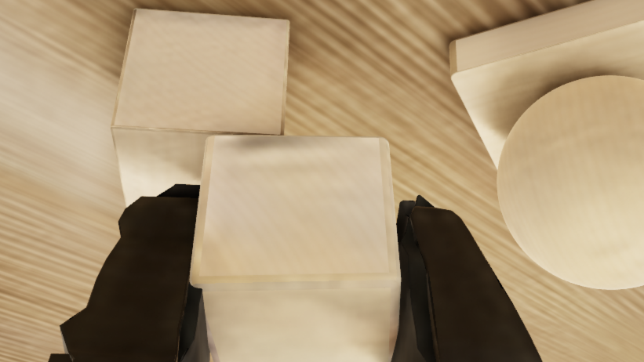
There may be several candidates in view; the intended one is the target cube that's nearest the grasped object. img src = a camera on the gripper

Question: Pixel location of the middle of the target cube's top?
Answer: (199, 177)
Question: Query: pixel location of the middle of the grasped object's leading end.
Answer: (302, 191)
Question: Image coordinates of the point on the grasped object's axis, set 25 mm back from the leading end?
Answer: (300, 312)
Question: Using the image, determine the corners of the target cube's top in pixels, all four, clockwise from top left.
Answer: (108, 126), (283, 136), (274, 218), (125, 211)
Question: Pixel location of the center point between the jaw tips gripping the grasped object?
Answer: (302, 240)
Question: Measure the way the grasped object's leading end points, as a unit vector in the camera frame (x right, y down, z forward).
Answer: [-0.01, -0.75, 0.66]
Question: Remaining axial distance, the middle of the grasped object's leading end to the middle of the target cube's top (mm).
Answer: 7 mm
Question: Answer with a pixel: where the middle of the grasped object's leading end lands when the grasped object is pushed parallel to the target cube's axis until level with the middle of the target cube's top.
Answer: (303, 160)
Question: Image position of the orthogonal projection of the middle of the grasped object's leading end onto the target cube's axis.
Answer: (196, 207)
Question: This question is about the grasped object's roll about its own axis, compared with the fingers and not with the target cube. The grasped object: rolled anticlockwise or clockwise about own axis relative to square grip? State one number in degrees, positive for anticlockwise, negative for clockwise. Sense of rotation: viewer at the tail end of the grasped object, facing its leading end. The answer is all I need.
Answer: 5
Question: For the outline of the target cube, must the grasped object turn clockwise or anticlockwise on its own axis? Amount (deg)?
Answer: clockwise, 7 degrees
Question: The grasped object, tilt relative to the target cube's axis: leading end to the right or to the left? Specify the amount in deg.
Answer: right, 1 degree
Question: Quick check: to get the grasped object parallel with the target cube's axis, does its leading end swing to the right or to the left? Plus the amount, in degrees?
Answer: left, 1 degree
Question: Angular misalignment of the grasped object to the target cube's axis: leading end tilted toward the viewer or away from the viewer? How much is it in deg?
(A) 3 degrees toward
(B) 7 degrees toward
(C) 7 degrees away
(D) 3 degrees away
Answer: C
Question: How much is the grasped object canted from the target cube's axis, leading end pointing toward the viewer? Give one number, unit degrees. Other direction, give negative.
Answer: -7
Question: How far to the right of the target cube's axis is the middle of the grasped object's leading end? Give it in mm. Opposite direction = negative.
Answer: 19
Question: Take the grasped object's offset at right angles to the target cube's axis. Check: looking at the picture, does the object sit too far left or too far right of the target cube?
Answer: Too far right
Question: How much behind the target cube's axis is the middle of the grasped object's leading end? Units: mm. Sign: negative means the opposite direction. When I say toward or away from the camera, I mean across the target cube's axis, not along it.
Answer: -7
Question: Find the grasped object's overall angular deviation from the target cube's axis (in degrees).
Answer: 7 degrees
